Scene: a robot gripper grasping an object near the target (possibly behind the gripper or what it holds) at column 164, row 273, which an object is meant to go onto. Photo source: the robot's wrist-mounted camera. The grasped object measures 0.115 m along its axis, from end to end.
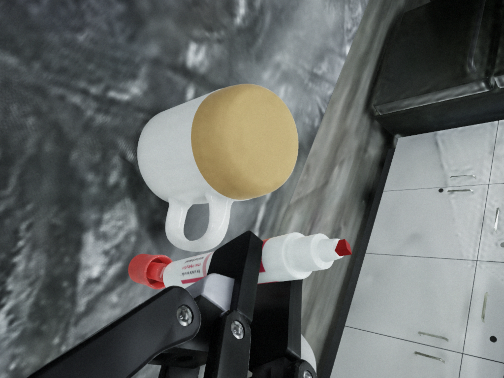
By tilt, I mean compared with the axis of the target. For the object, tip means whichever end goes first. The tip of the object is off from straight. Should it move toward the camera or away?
toward
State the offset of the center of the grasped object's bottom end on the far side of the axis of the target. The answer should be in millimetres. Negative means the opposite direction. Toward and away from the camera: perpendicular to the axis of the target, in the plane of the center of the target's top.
5.5
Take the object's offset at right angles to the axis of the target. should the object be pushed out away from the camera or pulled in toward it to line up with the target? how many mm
pulled in toward the camera, 5.5 mm
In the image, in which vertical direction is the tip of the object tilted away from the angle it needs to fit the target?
Down
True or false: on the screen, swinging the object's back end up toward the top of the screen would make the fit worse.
True
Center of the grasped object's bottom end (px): (176, 277)
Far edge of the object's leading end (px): (190, 279)
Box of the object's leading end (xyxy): [162, 261, 190, 293]
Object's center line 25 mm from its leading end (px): (201, 272)
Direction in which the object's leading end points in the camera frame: [-0.63, 0.25, 0.74]
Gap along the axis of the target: 4.1 mm
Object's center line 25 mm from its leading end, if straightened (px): (203, 282)
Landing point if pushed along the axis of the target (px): (172, 276)
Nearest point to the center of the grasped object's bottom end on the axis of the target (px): (168, 273)
